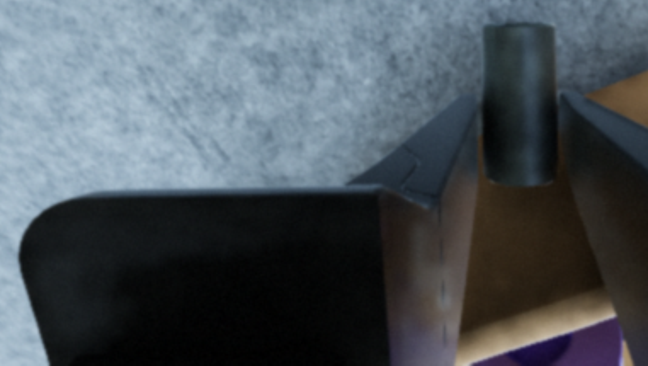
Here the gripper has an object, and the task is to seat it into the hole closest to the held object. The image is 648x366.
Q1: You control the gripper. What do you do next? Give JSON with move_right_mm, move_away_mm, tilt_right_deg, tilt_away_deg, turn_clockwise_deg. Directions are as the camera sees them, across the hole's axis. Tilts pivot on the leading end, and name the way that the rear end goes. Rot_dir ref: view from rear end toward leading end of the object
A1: {"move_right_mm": -0.5, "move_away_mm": 0.3, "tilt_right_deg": -5, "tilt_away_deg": -22, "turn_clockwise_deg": 0}

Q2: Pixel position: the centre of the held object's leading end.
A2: (520, 174)

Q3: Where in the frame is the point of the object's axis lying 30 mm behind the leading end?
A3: (518, 48)

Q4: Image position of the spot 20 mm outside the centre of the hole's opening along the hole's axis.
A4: (527, 271)

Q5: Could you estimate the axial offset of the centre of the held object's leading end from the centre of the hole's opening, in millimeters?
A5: 53 mm

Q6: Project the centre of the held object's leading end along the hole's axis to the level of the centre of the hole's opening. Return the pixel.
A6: (534, 323)

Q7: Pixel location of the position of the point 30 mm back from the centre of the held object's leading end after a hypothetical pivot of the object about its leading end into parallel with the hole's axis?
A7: (509, 63)
